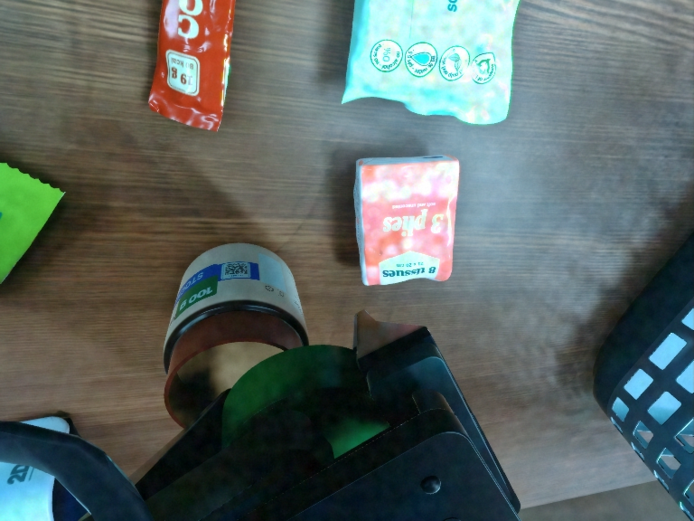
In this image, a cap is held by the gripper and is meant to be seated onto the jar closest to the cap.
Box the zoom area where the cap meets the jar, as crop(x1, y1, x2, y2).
crop(100, 121, 500, 521)
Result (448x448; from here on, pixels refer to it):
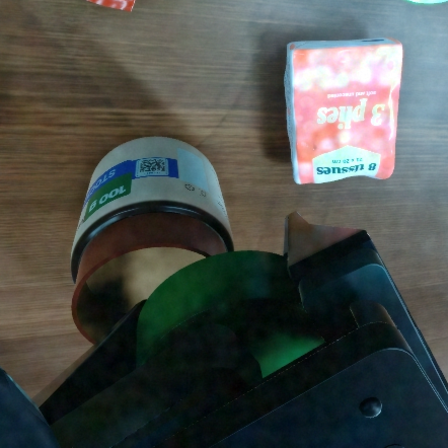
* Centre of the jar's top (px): (157, 304)
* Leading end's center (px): (232, 321)
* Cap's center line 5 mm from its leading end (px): (234, 332)
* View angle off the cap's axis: 51°
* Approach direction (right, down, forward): [-0.24, -0.48, 0.84]
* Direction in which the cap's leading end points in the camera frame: [-0.24, -0.48, 0.84]
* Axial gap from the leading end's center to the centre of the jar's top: 13 mm
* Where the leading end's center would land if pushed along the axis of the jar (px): (227, 294)
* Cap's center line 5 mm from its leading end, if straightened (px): (234, 332)

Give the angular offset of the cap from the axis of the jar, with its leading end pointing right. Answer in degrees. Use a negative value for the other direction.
0

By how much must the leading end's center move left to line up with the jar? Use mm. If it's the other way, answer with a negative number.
27

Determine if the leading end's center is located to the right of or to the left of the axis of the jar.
Right

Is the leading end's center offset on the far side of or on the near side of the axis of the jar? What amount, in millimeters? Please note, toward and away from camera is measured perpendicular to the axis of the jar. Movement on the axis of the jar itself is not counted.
1 mm to the far side

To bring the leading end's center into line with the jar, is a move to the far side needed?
No
